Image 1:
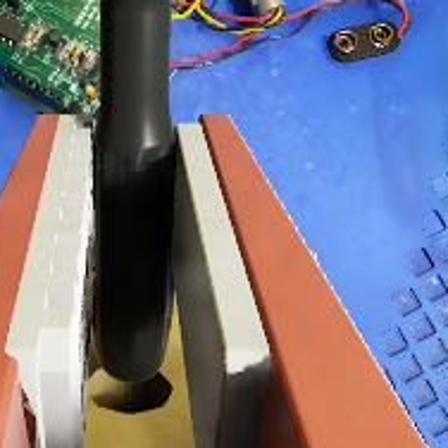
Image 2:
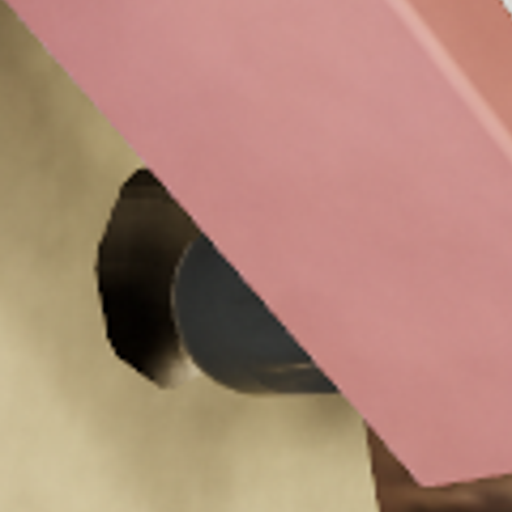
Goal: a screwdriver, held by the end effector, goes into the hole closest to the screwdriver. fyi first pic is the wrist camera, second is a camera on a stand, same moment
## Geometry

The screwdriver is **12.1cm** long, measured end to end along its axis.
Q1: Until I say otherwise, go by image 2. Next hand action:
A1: Swing the screwdriver's tail end 10.9° down in the image and 8.4° away from the camera, pivoting on its leading end. Move the screwdriver 2.1 mm up in the image and 1.5 mm towards the camera. Then push it straight in.
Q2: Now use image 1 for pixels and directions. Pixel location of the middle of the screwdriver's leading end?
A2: (130, 365)
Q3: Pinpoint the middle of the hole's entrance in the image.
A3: (128, 387)
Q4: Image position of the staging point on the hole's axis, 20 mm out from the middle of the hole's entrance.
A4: (132, 258)
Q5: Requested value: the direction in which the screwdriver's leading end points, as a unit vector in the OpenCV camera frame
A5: [0.00, 0.87, 0.49]
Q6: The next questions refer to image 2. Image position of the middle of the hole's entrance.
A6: (177, 270)
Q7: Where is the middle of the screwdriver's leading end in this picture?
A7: (223, 311)
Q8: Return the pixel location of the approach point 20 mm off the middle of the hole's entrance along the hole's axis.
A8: (483, 285)
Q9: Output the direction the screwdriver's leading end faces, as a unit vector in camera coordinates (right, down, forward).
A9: [-0.79, 0.18, 0.59]
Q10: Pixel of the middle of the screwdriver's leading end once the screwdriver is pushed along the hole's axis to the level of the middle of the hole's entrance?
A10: (193, 309)
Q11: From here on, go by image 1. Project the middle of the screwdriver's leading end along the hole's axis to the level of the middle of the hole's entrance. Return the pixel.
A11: (130, 377)
